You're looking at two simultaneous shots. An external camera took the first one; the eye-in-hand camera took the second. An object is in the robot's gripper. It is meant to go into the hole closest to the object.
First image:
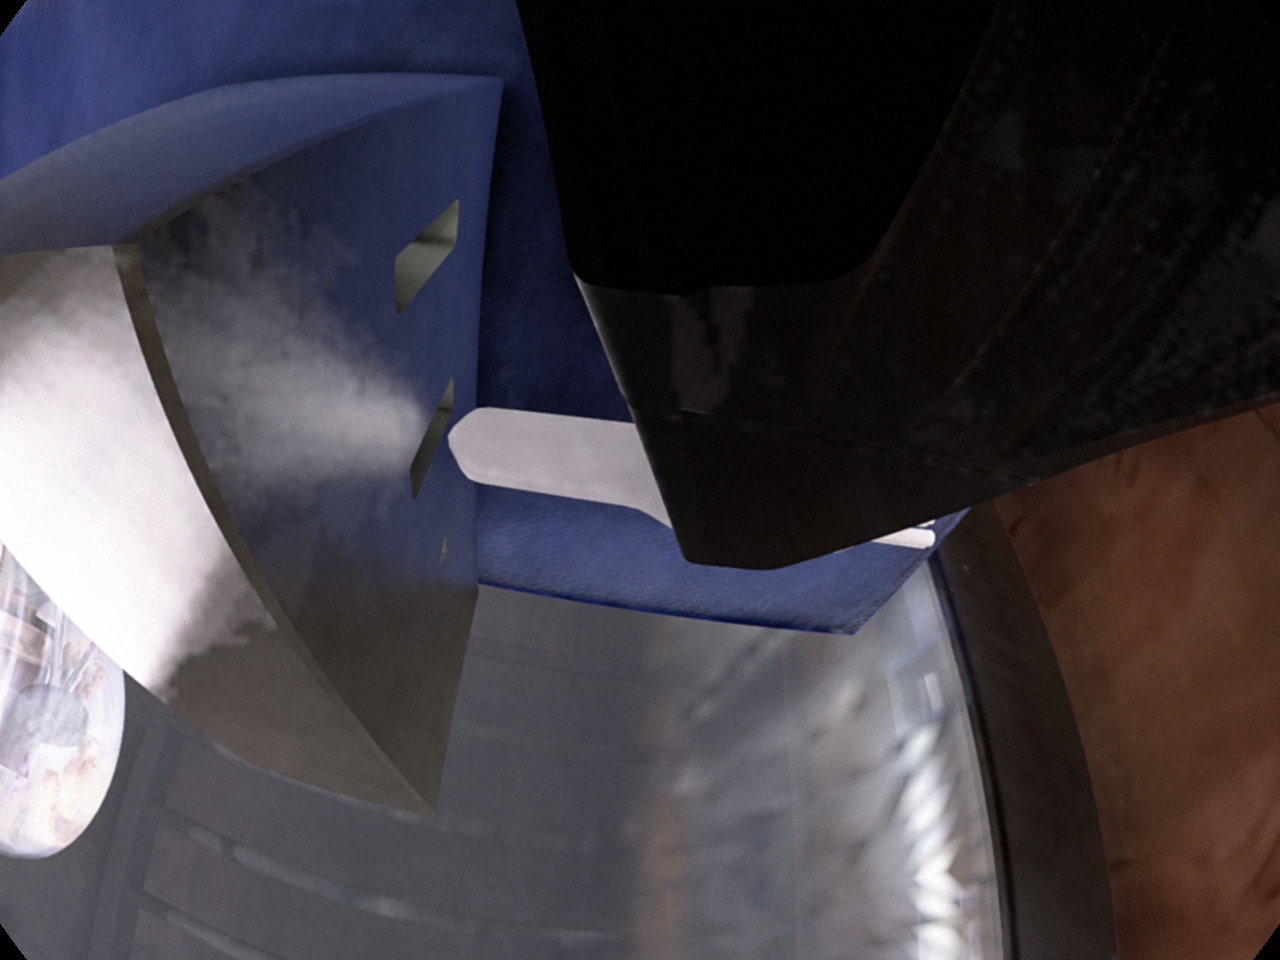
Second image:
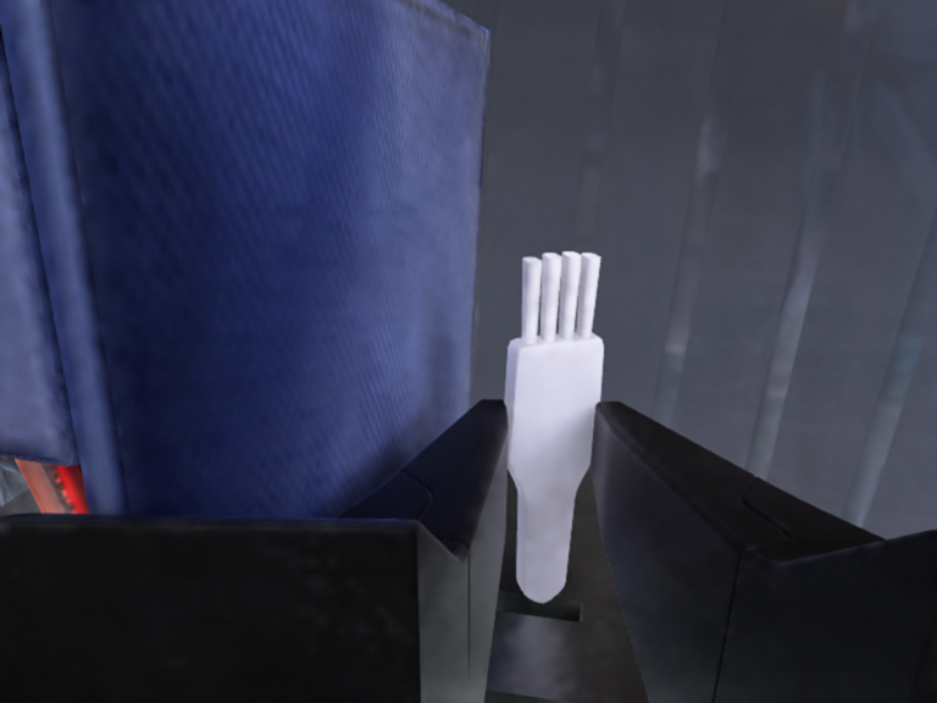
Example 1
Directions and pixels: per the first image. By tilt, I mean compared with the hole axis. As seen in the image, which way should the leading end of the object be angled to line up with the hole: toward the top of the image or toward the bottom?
top
